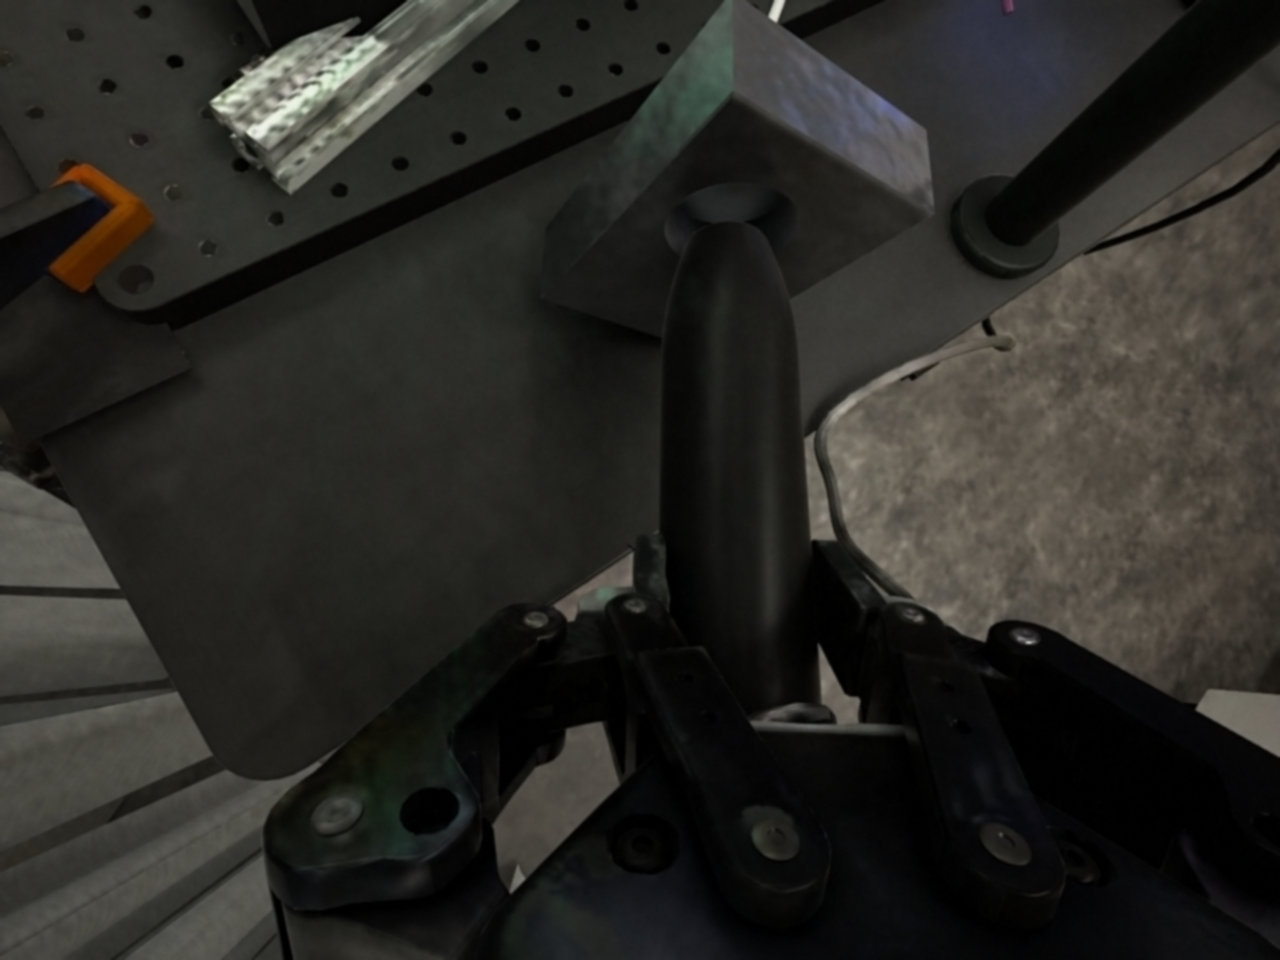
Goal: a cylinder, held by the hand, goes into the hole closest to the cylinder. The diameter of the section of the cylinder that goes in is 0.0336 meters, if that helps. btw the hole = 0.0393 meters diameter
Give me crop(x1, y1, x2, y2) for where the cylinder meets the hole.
crop(520, 20, 1120, 620)
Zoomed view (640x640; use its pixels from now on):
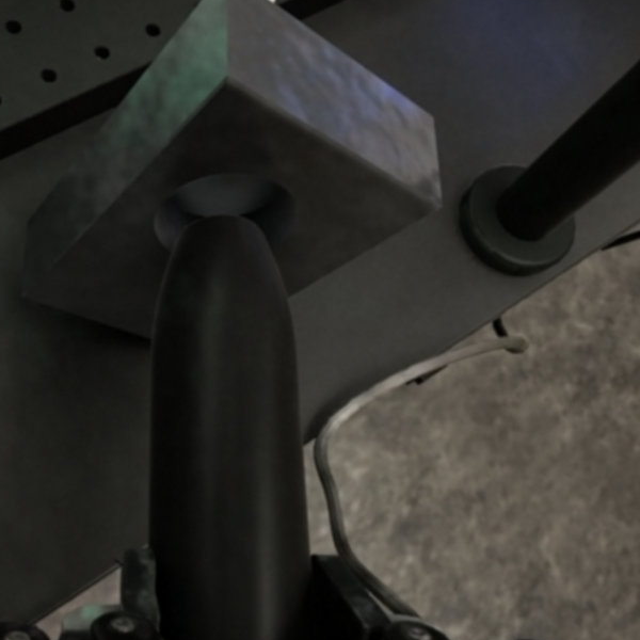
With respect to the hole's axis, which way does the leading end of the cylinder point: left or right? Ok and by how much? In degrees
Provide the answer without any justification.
left, 1 degree
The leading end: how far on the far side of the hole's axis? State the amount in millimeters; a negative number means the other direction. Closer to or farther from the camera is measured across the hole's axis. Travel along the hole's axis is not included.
6.5
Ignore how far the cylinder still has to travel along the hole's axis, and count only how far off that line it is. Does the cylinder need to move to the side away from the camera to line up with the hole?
No
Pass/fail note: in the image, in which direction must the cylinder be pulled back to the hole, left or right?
Right
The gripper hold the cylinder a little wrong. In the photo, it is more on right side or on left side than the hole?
Left side
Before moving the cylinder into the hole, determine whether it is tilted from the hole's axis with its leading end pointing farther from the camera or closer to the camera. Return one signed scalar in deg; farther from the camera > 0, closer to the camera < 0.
3
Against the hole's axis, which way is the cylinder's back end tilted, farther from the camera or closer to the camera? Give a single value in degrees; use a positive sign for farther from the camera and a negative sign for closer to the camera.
-3
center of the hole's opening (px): (225, 223)
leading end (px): (219, 240)
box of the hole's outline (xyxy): [154, 173, 298, 264]
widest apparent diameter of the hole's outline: 144 px
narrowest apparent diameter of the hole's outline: 90 px
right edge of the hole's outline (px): (298, 218)
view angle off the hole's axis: 54 degrees
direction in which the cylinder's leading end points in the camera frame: [0.02, -0.95, 0.30]
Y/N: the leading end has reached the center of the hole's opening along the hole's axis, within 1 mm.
yes
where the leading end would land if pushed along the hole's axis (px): (219, 238)
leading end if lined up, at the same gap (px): (225, 226)
